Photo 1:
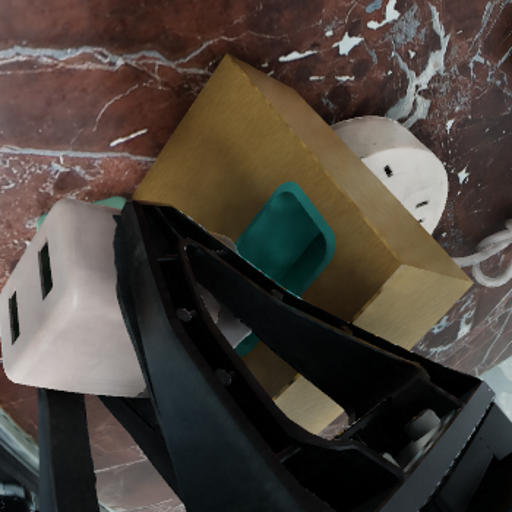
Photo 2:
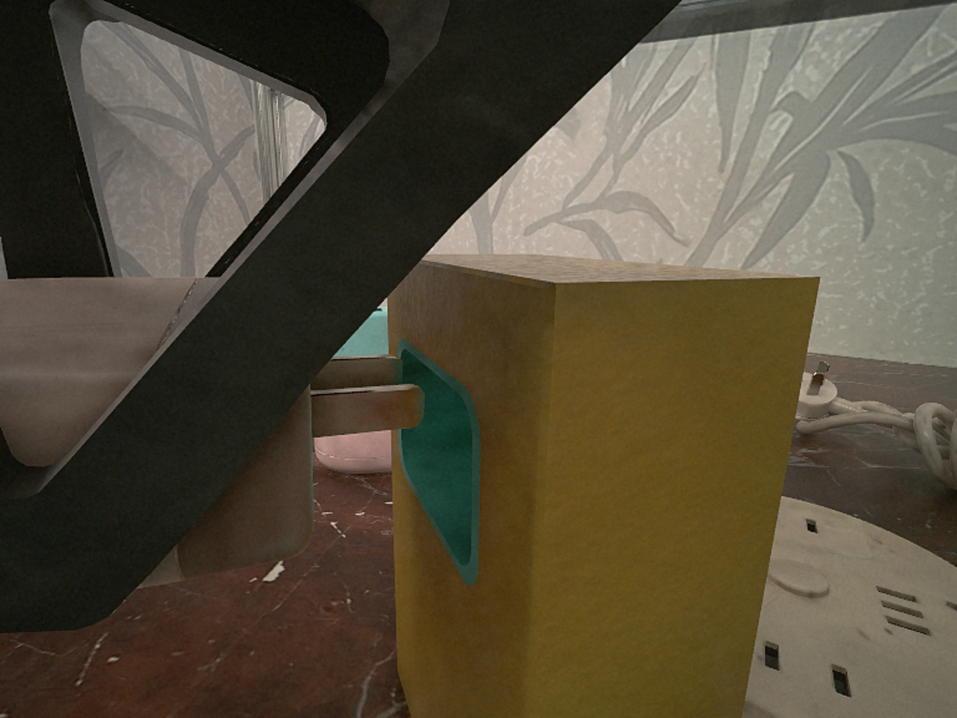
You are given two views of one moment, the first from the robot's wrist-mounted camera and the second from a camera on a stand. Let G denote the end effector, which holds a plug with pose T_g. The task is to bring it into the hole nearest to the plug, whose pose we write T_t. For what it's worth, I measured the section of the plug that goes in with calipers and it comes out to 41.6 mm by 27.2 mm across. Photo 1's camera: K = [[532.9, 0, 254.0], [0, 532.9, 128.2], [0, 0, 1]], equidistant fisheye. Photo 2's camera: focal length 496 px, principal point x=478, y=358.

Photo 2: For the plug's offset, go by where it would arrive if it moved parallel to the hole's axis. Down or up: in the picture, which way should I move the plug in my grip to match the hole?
down
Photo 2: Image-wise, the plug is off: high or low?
High
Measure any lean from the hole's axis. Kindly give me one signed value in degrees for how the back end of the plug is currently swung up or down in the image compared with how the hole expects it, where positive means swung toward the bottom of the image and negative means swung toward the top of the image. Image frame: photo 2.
-1.6°
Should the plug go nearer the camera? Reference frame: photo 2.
No
